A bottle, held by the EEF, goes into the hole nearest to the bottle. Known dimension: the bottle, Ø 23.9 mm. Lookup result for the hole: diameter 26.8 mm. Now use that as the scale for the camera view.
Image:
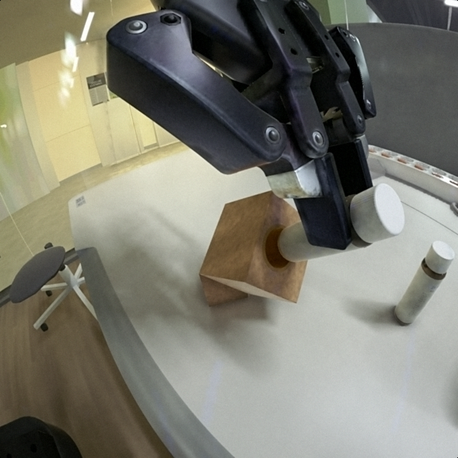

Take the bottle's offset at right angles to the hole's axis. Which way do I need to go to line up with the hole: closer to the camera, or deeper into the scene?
Closer to the camera.

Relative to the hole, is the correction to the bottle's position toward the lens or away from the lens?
Toward the lens

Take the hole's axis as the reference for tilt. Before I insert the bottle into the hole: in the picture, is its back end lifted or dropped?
Lifted

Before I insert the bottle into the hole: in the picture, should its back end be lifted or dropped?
Dropped

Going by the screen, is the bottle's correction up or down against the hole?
The correction is down on the screen.

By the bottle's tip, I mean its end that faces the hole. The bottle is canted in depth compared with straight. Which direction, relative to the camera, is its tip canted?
Away from the camera

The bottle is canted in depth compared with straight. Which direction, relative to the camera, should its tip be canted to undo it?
Toward the camera

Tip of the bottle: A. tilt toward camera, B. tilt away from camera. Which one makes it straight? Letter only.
A
